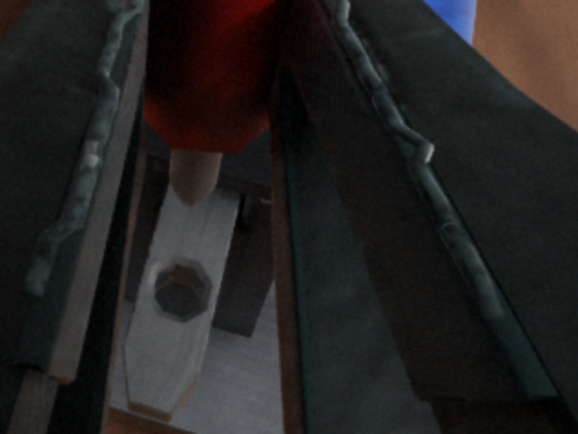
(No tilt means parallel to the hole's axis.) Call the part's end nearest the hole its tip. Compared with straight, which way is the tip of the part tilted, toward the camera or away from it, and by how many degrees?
Toward the camera, 3°

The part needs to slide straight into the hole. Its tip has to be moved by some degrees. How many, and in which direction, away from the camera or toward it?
3 degrees, away from the camera.

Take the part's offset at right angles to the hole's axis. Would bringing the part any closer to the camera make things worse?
No
